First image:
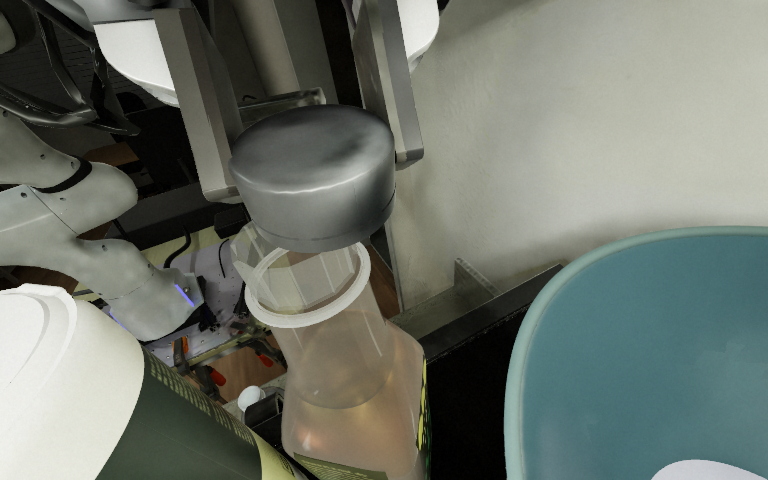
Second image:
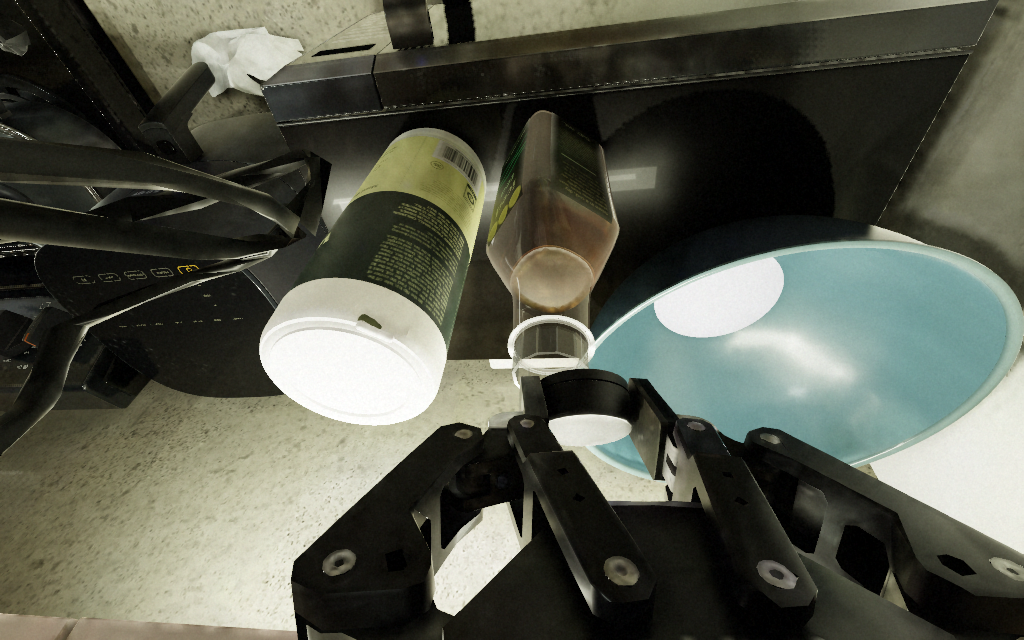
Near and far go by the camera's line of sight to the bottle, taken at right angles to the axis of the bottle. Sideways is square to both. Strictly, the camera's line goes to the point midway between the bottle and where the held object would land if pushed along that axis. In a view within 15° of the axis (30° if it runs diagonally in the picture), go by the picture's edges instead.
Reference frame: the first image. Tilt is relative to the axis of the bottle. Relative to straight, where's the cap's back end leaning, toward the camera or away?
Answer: It's leaning toward the camera.
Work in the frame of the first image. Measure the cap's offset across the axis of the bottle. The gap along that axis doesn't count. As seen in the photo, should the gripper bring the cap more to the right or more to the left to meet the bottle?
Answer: It should bring it more to the left.
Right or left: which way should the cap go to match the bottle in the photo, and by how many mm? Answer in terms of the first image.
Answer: Left, 12 mm
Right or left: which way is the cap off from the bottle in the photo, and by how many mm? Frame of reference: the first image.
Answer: Right, 12 mm
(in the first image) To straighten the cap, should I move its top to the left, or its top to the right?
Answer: Top to the left
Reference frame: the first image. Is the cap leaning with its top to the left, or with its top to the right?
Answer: Top to the right
